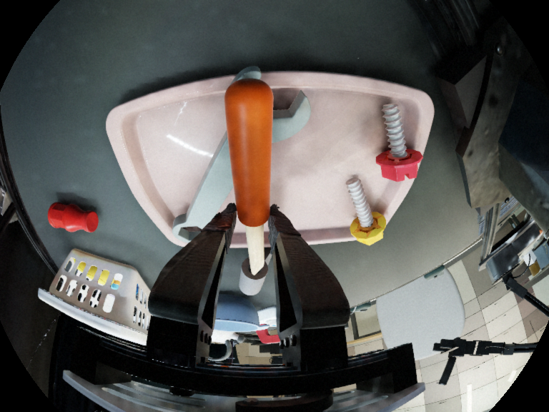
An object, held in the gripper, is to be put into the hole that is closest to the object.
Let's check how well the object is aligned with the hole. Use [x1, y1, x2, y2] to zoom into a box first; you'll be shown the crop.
[200, 220, 300, 320]
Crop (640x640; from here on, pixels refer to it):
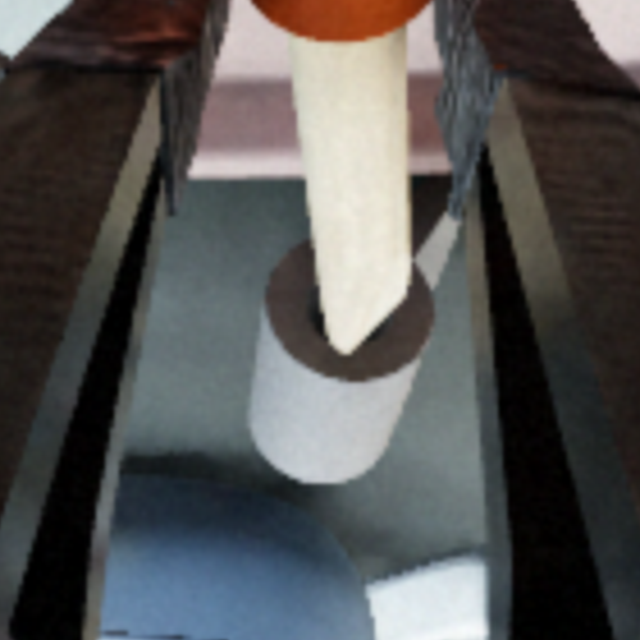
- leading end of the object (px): (367, 319)
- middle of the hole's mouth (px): (350, 304)
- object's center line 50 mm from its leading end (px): (353, 127)
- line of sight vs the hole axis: 27°
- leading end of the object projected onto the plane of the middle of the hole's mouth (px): (364, 328)
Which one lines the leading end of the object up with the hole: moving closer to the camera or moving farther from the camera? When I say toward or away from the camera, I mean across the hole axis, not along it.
farther
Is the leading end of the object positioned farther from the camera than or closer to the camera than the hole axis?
closer
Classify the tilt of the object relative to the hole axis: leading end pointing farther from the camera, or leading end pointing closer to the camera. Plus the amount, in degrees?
farther, 3°
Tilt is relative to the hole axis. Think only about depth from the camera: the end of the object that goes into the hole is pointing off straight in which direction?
Away from the camera
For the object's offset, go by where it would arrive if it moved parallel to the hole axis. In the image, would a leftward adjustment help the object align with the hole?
Yes
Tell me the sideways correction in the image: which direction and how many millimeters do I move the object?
Left, 3 mm
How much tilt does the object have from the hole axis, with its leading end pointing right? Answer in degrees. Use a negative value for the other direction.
+9
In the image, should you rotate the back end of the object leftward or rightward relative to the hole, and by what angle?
Rightward, 9°
